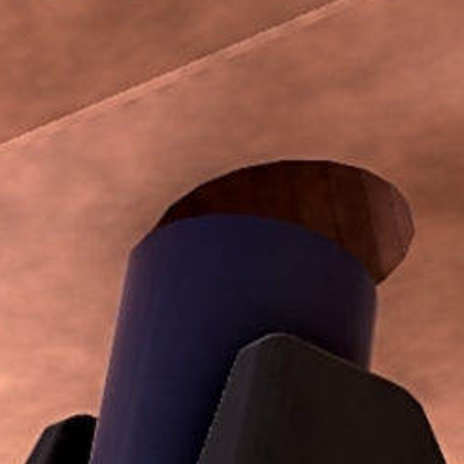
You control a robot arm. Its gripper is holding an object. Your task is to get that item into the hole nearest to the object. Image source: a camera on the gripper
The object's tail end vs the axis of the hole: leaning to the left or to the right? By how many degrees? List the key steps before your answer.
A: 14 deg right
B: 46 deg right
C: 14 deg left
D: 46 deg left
Leading end at (250, 289)
10 mm back along its center line: (232, 410)
If it were straight, that would be at (269, 408)
The difference has a component of 36.5 px to the left
At about 14.56 px/mm, that's 36.5 / 14.56 = 2.5 mm
Its tail end leans asin(2.5 / 10) = 14° that way, so its leading end points to the right
So: C

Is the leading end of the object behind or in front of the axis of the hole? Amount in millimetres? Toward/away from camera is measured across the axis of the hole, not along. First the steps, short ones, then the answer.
Leading end at (250, 289), hole at (280, 244)
Gap along the axis ≈ 5.2 mm
Pushed straight in, it lands at (241, 230)
Its miss has a component of 19.8 px toward the viewer
Scale that way ≈ 7.92 px/mm
Offset = 19.8 / 7.92 = 2.5 mm
So: In front, 2.5 mm

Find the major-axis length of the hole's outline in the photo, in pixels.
269 px

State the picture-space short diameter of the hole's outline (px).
157 px

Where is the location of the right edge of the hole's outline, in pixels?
(415, 223)

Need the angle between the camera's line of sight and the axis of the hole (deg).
54 deg

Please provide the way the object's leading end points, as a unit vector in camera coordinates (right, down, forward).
[0.15, -0.77, 0.63]
